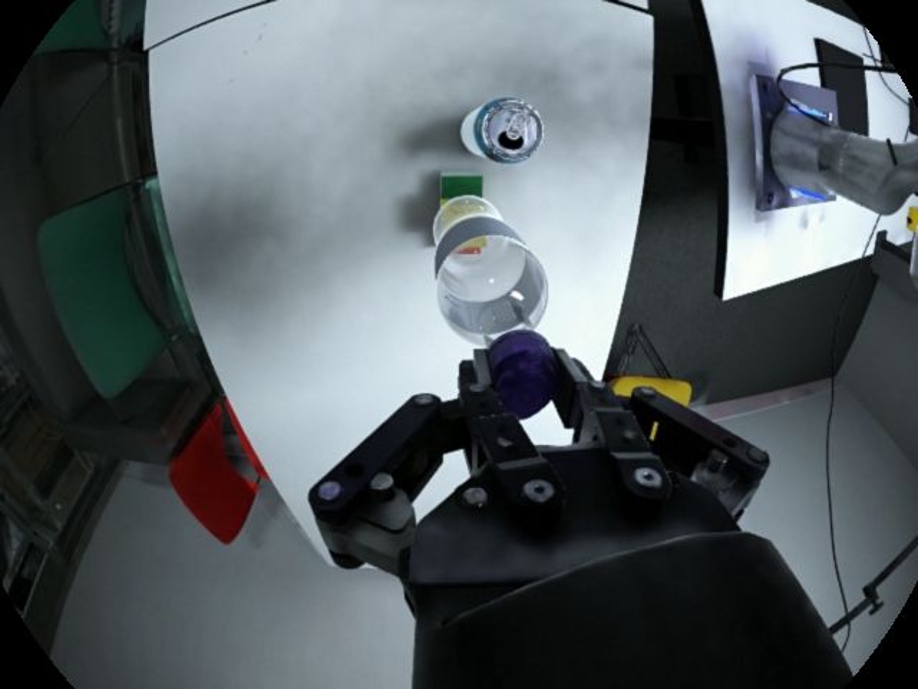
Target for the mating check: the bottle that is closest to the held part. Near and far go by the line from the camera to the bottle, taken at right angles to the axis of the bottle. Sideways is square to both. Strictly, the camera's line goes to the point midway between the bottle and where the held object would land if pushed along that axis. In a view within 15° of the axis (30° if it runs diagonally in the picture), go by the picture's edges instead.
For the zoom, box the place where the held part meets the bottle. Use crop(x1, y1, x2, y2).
crop(440, 290, 590, 440)
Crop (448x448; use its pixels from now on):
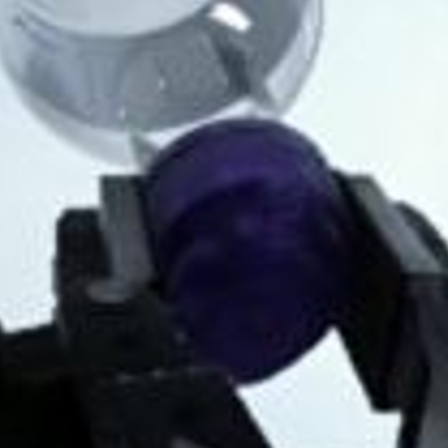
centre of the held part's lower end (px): [235, 204]
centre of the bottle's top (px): [210, 152]
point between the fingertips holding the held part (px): [232, 230]
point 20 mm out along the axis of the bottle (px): [235, 222]
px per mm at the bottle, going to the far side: 4.9
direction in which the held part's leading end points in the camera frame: [-0.01, -0.55, 0.84]
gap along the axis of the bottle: 0.015 m
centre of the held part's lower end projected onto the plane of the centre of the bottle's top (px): [216, 151]
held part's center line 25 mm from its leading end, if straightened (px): [272, 308]

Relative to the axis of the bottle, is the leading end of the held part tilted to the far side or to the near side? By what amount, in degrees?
far side, 1.4°

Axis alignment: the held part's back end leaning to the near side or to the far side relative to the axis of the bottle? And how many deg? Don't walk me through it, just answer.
near side, 1.4°
